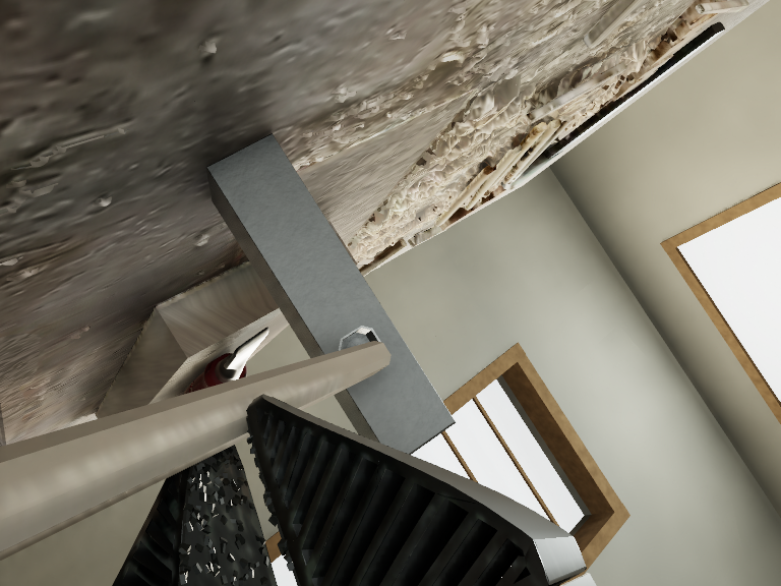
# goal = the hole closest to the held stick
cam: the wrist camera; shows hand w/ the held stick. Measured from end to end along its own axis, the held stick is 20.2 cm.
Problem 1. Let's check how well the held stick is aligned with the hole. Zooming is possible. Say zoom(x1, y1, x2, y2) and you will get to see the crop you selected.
zoom(320, 300, 460, 440)
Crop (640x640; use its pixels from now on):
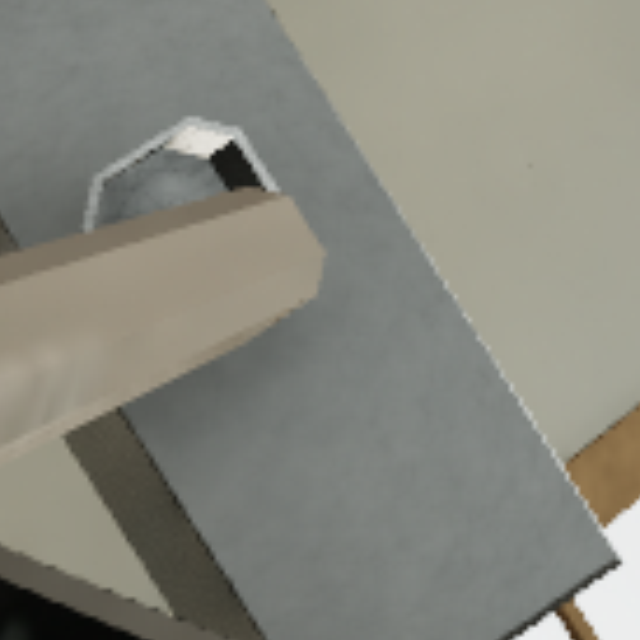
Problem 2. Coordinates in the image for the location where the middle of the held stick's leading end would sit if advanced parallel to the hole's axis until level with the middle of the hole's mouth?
(208, 282)
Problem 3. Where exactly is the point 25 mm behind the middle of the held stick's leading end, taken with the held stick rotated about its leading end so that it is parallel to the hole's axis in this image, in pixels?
(320, 230)
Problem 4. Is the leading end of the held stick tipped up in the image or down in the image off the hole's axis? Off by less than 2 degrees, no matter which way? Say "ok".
up
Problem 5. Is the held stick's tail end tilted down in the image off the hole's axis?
yes
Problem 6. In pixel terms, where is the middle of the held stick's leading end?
(243, 265)
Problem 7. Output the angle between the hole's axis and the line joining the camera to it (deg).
11
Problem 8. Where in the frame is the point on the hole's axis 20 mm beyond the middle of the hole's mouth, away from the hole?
(234, 183)
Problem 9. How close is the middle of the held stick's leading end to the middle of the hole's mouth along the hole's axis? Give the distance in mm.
Hard to tell from nearly end-on: probably 0 to 23 mm. A side view would help.
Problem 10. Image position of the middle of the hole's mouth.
(184, 214)
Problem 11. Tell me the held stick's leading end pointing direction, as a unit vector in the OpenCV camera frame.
[0.21, 0.01, 0.98]
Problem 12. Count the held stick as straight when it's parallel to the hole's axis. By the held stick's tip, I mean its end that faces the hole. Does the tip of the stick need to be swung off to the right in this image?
No.
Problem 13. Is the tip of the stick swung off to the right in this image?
Yes.
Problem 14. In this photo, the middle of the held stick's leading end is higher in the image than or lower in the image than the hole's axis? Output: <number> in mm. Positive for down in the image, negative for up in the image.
5
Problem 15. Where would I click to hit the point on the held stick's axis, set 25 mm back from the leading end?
(144, 304)
